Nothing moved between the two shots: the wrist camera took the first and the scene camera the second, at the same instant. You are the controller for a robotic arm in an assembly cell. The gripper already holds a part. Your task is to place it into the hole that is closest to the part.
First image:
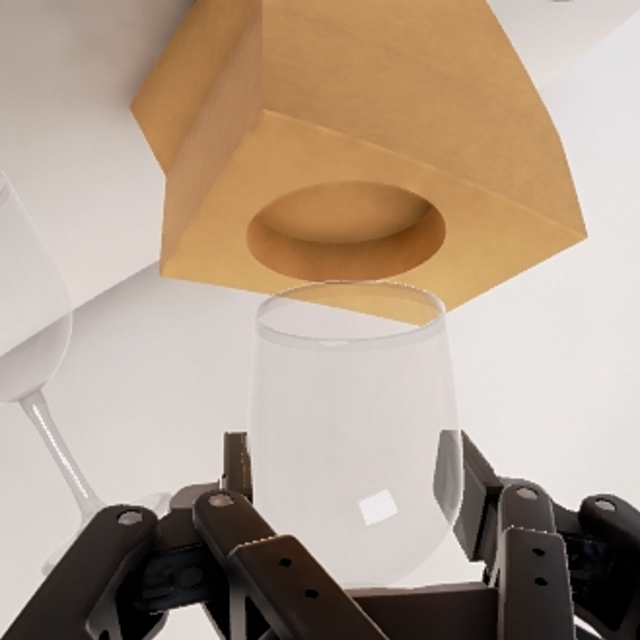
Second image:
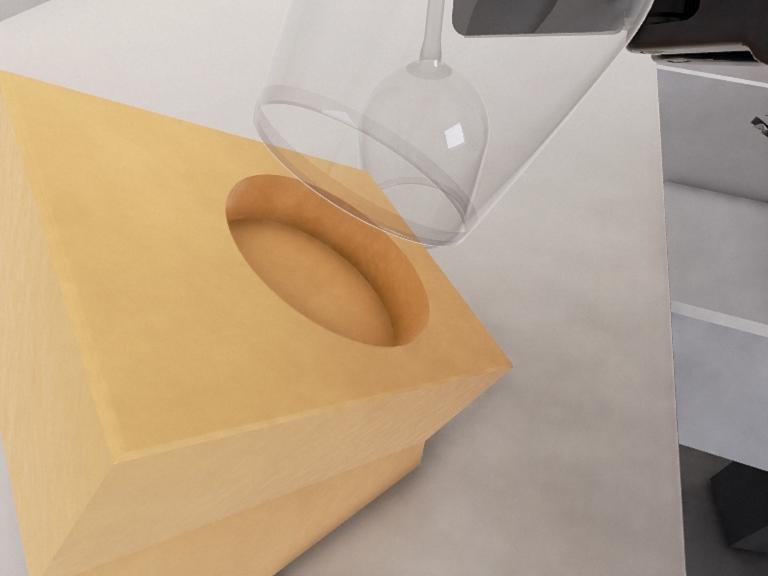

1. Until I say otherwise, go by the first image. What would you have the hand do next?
Swing the part's rear end 6° to the near side, pivoting on its leading end. Shift the part 5.8 mm to the near side. Then slide it straight in.
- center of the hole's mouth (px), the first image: (346, 239)
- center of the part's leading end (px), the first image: (349, 313)
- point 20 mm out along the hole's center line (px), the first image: (350, 303)
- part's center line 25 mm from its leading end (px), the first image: (353, 403)
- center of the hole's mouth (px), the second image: (337, 253)
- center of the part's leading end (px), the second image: (366, 171)
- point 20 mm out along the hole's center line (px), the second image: (385, 189)
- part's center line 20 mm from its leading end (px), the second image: (414, 87)
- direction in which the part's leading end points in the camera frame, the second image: [-0.50, 0.73, 0.47]
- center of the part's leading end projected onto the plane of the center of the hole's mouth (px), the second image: (318, 236)
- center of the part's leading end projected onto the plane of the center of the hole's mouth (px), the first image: (345, 249)
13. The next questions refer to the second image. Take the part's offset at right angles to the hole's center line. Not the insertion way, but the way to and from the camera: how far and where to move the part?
1.0 mm closer to the camera
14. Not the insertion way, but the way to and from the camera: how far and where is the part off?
1.0 mm too far from the camera
